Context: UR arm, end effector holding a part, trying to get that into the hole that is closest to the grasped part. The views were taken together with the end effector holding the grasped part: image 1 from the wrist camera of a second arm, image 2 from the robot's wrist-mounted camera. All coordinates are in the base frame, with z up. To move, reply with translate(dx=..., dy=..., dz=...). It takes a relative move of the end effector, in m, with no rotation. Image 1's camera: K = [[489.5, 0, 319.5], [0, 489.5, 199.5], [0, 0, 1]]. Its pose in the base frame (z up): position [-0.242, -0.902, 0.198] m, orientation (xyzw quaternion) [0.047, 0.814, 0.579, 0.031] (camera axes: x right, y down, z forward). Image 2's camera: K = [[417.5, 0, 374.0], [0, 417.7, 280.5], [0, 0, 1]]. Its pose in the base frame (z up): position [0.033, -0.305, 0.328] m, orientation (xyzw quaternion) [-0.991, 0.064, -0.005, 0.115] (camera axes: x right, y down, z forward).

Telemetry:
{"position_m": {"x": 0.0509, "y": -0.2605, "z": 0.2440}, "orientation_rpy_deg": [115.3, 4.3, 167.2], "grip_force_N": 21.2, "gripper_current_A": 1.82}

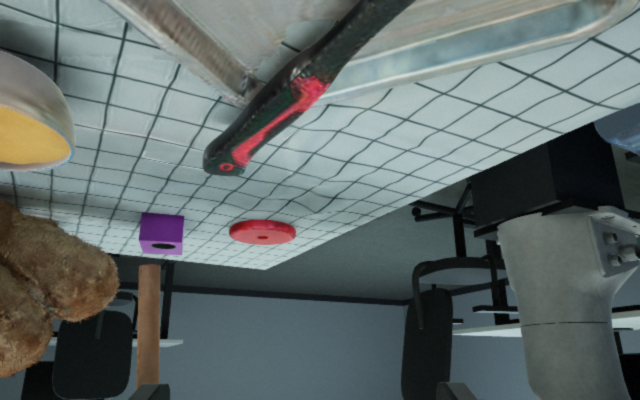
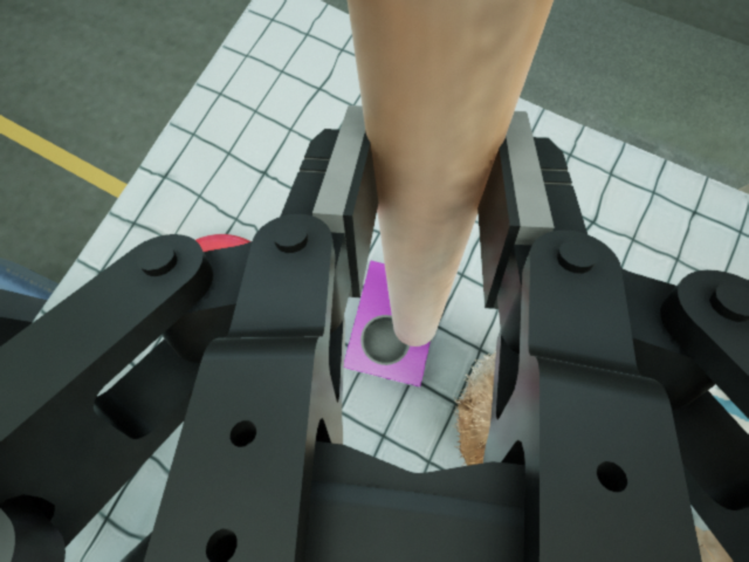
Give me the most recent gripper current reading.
1.82 A

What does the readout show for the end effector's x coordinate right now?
0.0509 m

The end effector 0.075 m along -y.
translate(dx=0.0000, dy=-0.0750, dz=0.0000)
